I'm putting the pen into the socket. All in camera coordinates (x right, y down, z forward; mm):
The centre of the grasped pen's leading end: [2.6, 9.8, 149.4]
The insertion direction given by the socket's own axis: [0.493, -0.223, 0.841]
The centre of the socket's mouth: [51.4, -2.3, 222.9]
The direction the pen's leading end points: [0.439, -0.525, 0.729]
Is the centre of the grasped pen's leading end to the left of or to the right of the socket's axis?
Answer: Left
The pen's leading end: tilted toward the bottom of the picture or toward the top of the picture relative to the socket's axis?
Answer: Up
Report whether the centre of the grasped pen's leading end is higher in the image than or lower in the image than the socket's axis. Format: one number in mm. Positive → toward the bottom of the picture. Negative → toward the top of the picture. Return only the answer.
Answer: -7.1
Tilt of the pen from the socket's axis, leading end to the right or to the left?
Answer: Left
